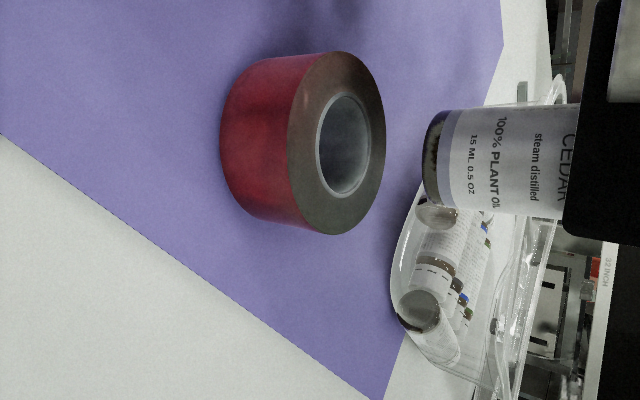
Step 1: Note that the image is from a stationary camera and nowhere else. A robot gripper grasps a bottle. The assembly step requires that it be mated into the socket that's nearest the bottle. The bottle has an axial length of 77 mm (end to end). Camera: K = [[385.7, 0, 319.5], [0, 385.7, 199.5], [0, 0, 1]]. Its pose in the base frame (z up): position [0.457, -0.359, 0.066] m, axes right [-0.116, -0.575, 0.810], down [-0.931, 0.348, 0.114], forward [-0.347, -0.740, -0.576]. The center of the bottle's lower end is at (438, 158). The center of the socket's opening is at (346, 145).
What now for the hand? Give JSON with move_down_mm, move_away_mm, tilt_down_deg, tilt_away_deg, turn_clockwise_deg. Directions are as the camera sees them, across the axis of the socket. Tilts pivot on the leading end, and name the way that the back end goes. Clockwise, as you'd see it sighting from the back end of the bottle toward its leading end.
{"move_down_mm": -2.3, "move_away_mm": -0.5, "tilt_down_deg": 1, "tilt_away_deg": 1, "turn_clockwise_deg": 0}

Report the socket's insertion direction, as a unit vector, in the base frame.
[0.00, 0.00, -1.00]

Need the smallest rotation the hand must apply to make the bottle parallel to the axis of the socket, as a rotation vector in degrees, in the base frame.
[1, -1, 0]

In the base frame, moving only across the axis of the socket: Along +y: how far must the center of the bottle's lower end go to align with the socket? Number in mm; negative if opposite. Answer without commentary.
-0.1

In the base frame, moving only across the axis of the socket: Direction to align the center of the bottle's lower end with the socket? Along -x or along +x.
+x
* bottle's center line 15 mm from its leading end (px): (503, 160)
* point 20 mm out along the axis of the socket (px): (412, 148)
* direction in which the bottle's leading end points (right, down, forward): [-0.80, -0.10, 0.60]
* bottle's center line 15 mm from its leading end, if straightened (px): (504, 162)
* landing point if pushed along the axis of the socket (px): (346, 153)
